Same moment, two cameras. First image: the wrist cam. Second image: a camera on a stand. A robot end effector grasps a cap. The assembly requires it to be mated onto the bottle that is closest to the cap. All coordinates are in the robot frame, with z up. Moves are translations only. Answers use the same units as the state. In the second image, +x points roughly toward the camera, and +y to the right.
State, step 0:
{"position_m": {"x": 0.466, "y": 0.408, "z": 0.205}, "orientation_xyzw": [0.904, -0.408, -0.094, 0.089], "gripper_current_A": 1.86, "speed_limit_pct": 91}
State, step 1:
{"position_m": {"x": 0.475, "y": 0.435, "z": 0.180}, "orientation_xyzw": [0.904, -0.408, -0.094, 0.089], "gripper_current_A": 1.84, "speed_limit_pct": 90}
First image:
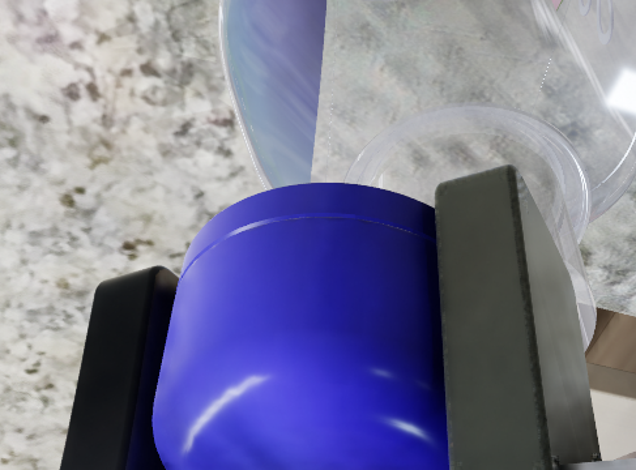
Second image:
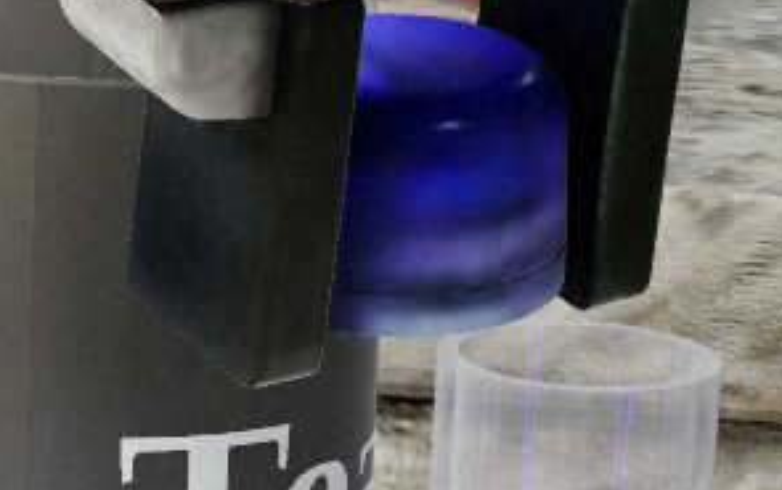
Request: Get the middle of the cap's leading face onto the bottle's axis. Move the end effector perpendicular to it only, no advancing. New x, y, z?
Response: {"x": 0.480, "y": 0.452, "z": 0.180}
